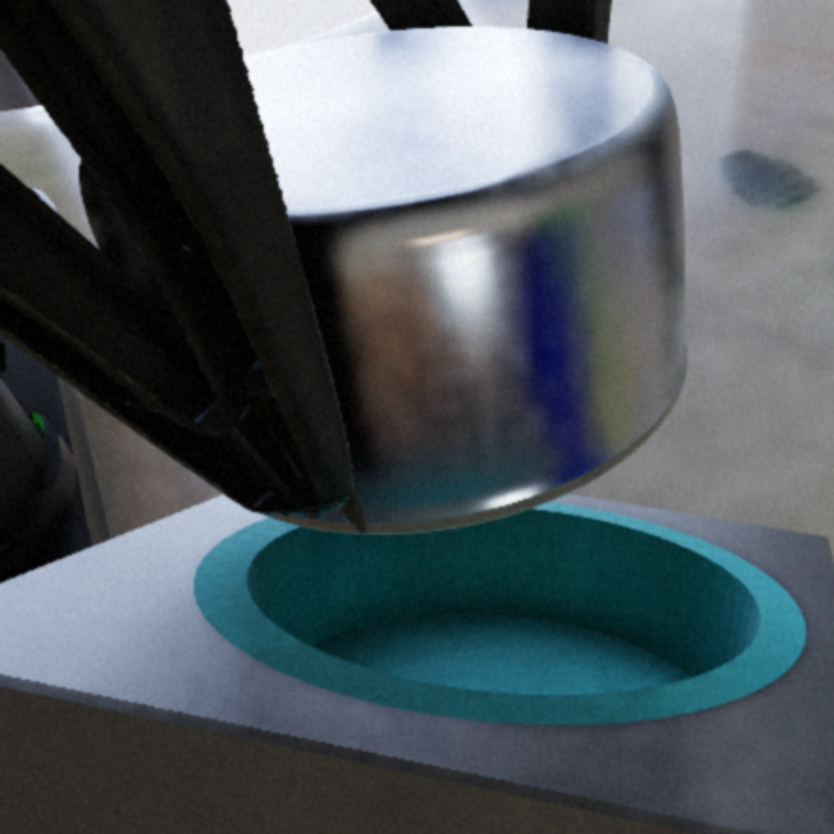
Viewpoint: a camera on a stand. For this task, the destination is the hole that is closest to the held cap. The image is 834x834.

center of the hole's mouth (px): (513,575)
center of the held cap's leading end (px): (440,375)
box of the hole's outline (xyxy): [246, 503, 760, 694]
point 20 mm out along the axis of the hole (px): (526,443)
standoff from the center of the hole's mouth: 0.027 m
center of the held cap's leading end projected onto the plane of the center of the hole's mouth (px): (429,554)
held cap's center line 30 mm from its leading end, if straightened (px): (455,147)
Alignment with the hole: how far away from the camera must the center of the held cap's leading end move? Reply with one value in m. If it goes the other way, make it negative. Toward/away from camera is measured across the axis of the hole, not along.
-0.006
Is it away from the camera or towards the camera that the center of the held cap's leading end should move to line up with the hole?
towards
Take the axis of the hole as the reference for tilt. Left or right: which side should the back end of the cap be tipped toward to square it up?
Right
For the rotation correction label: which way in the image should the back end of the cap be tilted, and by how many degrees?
Right, 12°
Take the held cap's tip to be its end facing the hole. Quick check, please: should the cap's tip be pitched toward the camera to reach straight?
Yes
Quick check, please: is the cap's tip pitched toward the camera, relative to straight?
No
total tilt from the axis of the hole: 27°
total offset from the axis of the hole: 0.014 m
